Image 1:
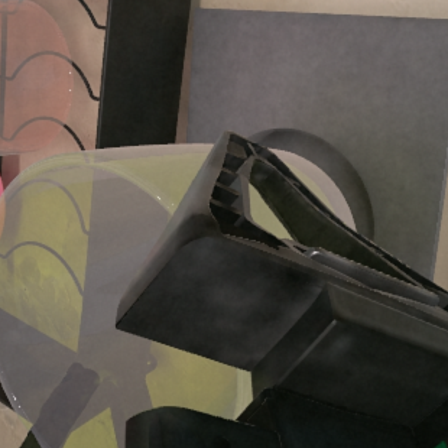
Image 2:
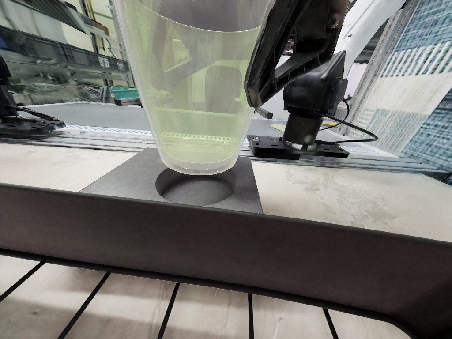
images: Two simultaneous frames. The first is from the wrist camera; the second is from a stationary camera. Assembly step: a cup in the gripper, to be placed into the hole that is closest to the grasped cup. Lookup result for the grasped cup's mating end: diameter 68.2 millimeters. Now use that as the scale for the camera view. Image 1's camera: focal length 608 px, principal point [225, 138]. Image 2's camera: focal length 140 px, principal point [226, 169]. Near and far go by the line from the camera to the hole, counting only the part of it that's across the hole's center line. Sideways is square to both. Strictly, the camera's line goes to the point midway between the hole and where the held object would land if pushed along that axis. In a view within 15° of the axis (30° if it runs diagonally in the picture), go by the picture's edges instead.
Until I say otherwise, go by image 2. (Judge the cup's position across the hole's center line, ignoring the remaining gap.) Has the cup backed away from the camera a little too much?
Yes
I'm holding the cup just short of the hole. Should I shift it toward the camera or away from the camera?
I should shift it toward the camera.
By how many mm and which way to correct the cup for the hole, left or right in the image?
2 mm left
